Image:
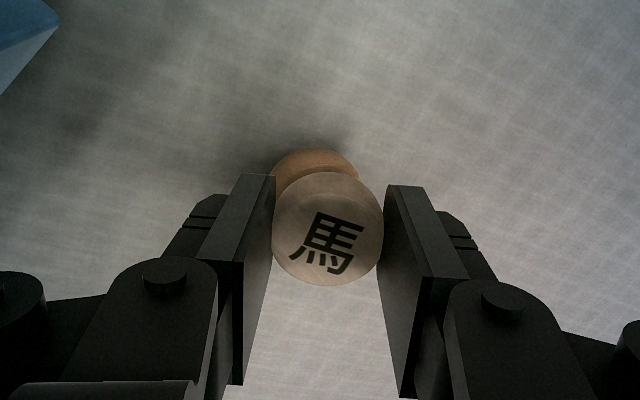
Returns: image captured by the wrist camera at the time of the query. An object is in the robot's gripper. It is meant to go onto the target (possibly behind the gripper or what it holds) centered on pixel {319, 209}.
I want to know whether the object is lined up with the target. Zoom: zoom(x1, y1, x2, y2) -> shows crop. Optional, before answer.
zoom(230, 120, 440, 330)
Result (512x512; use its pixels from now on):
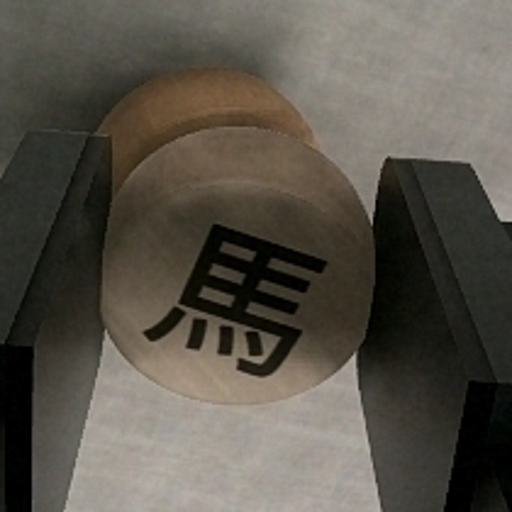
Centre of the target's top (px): x=217, y=218
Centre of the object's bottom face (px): x=238, y=237
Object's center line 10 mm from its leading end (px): x=235, y=300
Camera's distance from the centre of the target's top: 11.3 cm
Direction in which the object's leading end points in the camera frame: [0.03, -0.51, 0.86]
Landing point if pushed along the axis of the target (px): x=220, y=195
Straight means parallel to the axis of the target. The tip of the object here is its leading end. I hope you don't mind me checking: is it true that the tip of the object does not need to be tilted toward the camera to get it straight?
No
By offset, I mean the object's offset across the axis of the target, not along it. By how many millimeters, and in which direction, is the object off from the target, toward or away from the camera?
2.4 mm toward the camera
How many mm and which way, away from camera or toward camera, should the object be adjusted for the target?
2.4 mm away from the camera.
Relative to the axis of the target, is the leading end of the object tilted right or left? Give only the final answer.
Right
